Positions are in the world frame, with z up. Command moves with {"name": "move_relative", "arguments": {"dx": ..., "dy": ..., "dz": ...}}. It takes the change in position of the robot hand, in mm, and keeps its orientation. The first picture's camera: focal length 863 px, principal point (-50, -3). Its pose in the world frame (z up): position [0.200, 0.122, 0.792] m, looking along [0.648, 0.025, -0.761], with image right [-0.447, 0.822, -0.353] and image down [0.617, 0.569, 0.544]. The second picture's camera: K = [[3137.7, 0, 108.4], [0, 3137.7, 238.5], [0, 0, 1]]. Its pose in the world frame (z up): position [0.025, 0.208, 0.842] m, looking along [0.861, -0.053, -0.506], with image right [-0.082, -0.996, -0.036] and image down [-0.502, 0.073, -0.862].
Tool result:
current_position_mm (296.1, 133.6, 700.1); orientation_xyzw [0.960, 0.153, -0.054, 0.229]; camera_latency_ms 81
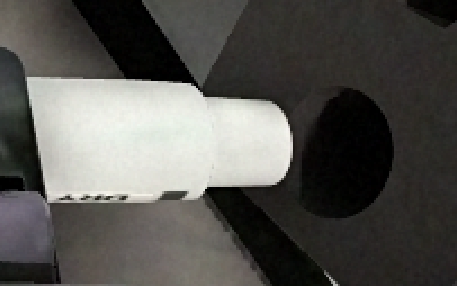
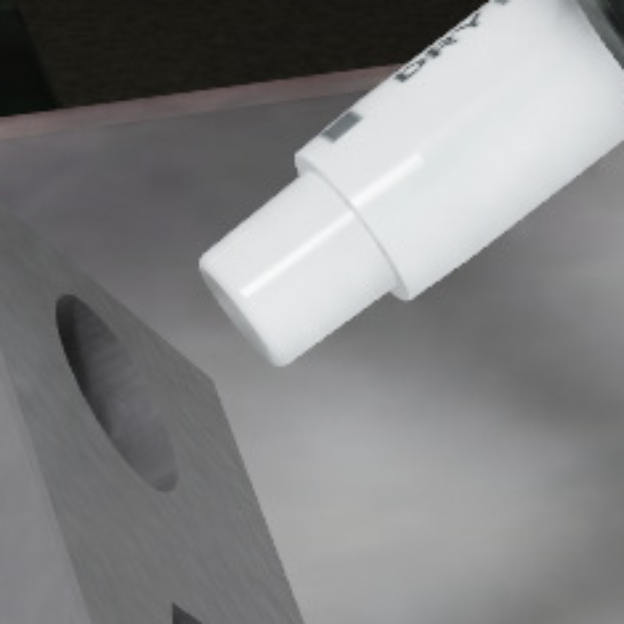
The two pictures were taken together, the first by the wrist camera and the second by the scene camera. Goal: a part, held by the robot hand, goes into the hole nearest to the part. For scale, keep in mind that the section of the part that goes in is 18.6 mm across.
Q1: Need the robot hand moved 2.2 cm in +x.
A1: {"name": "move_relative", "arguments": {"dx": 22.0, "dy": 0.0, "dz": 0.0}}
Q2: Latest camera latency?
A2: 81 ms
